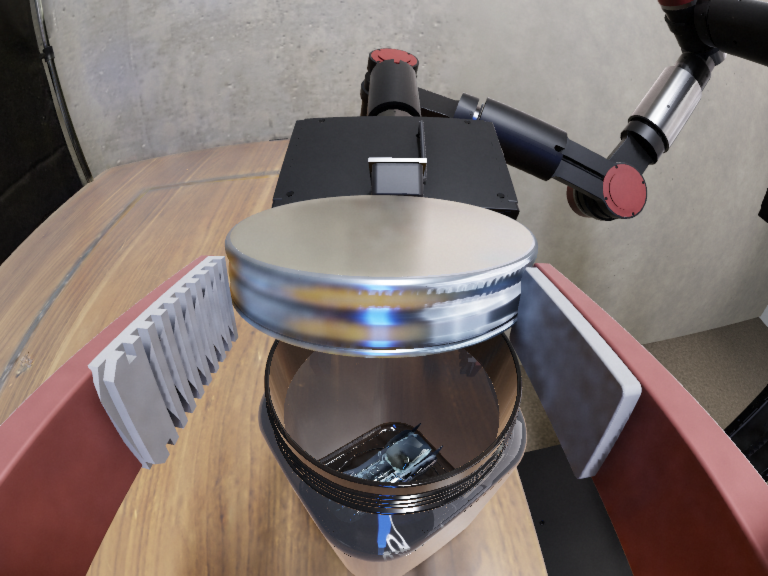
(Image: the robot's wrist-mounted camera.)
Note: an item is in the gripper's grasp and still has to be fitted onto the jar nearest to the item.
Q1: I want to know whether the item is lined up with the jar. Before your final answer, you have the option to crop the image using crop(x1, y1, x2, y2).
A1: crop(190, 120, 640, 570)
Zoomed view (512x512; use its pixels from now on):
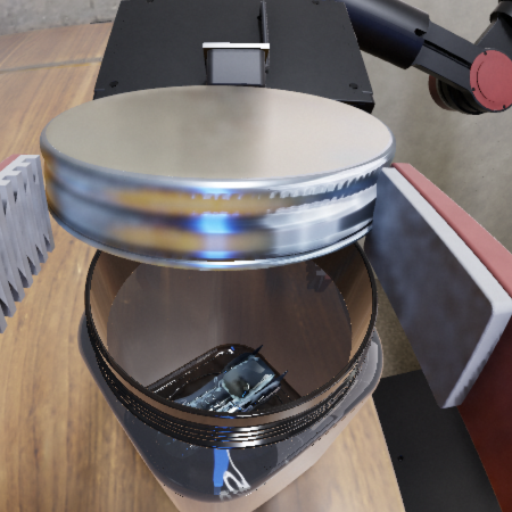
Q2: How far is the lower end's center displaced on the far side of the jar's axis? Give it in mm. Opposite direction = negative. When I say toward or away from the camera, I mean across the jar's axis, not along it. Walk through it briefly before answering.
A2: Lower end at (219, 176), jar at (232, 275)
Gap along the axis ≈ 20.4 mm
Pushed straight on, it lands at (219, 234)
Its miss has a component of 40.5 px away from the camera
Scale that way ≈ 2.77 px/mm
Offset = 40.5 / 2.77 = 14.6 mm
Answer: 14.6
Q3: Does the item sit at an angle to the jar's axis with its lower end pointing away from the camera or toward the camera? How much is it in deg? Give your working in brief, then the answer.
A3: If it were straight, the item would be seen about 53° from end-on
It's seen about 68° from end-on
Its top leans 68 - 53 = 15° away from the camera, so its lower end points toward the camera
Answer: Toward, 15°
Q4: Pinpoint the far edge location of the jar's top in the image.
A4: (232, 182)
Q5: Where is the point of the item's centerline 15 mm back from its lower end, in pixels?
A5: (220, 117)
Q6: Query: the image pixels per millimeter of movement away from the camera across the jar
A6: 3.0
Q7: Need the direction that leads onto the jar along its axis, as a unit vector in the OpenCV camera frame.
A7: [-0.01, 0.78, 0.63]
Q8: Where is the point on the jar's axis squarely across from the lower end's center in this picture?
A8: (234, 216)
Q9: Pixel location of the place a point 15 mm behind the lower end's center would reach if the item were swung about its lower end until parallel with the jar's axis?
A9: (220, 123)
